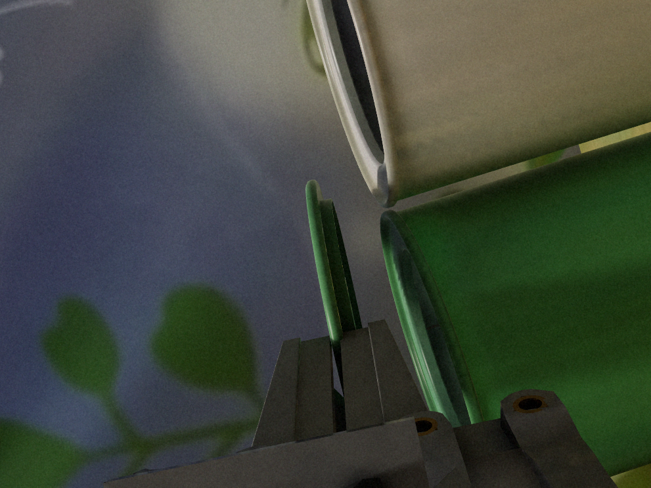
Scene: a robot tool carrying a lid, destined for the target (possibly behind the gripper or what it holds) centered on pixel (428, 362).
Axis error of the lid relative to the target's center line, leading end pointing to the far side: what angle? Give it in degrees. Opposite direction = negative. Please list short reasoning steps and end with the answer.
If it were straight, the lid would be seen about 87° from end-on
It's seen about 92° from end-on
Its tail end leans 92 - 87 = 5° to the far side, so its leading end points to the near side
So: -5
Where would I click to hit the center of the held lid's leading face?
[356, 316]
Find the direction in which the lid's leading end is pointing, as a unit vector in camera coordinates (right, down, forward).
[0.98, -0.21, -0.04]
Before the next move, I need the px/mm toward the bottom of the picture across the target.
3.1
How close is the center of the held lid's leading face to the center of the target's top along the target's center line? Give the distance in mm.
18.8 mm
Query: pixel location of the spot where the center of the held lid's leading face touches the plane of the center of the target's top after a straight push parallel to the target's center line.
[415, 298]
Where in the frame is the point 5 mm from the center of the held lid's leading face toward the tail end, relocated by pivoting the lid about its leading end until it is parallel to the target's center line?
[341, 321]
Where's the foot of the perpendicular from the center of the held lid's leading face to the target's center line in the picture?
[374, 379]
